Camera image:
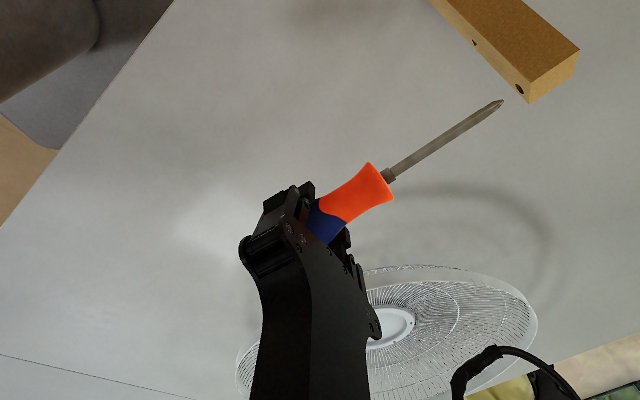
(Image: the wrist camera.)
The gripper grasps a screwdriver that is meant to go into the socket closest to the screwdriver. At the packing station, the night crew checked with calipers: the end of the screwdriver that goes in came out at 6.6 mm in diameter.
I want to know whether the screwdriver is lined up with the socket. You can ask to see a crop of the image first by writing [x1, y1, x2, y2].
[450, 50, 560, 160]
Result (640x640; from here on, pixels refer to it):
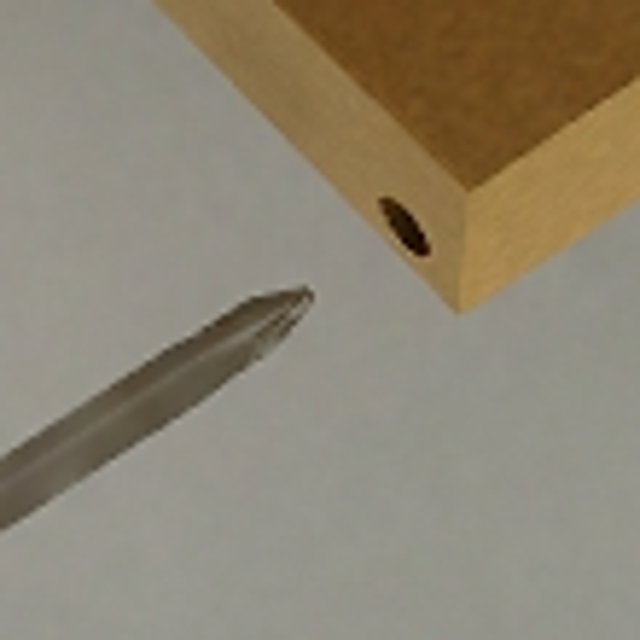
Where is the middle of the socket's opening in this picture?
(404, 226)
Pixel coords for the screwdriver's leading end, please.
(308, 293)
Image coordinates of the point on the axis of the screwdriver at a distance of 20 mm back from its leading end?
(128, 412)
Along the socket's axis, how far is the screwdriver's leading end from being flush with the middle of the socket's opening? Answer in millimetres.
10.0 mm
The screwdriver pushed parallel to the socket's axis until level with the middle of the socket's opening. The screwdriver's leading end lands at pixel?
(407, 226)
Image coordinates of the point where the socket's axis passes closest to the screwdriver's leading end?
(306, 293)
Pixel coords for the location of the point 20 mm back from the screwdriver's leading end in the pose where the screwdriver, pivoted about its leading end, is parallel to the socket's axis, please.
(124, 419)
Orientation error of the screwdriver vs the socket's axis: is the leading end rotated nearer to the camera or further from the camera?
Further
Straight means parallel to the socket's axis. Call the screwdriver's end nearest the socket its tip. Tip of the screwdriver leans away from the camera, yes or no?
Yes
